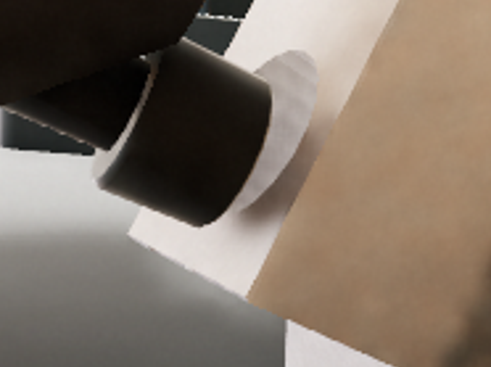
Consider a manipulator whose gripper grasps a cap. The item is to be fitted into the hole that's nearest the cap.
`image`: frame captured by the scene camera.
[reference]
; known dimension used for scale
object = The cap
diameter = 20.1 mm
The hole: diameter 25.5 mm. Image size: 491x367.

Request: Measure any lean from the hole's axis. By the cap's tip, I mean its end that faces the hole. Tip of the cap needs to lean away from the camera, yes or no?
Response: Yes
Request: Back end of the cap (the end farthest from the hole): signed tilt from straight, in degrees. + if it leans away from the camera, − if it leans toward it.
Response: 9°
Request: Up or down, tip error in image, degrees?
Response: Up 5°
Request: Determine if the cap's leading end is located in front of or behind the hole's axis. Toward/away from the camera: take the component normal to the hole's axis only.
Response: in front
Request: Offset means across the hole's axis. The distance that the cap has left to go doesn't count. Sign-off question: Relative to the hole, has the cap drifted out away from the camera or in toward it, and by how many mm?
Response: In toward the camera, 8.3 mm
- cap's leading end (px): (236, 156)
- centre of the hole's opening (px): (254, 131)
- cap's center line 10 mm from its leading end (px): (159, 121)
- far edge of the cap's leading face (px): (218, 143)
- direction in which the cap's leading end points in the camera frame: [0.77, 0.38, 0.52]
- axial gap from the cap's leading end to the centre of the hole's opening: 4.2 mm
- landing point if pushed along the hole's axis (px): (263, 171)
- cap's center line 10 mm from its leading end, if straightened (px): (166, 116)
